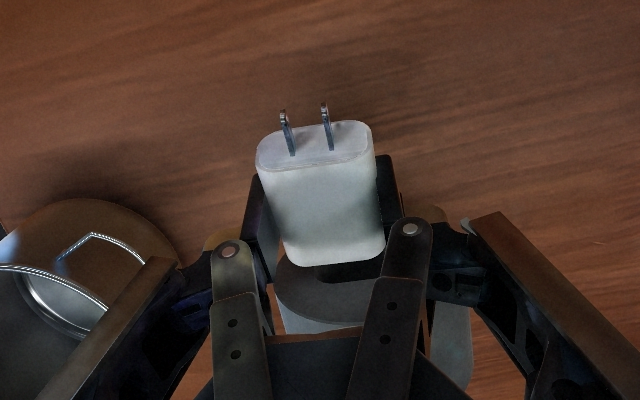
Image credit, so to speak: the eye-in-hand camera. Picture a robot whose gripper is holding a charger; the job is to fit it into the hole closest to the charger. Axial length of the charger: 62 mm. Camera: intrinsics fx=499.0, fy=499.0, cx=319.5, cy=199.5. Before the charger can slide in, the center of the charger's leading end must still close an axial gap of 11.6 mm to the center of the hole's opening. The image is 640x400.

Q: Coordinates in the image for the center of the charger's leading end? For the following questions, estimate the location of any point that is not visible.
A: (336, 240)

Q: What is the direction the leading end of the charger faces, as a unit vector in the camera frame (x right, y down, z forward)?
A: [0.18, 0.72, 0.67]

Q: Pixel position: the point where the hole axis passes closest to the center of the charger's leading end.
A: (361, 235)

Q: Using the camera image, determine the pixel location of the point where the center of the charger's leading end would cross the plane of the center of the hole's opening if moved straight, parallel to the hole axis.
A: (341, 265)

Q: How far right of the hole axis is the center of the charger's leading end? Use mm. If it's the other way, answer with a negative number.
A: -10

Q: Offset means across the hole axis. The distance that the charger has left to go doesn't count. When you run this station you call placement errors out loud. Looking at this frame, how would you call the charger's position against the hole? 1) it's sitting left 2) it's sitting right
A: 1

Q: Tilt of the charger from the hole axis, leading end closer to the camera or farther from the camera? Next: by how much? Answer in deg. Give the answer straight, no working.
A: Farther, 17°

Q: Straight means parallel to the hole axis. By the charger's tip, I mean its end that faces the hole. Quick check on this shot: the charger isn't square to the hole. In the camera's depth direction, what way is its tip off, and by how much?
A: Away from the camera, 17°
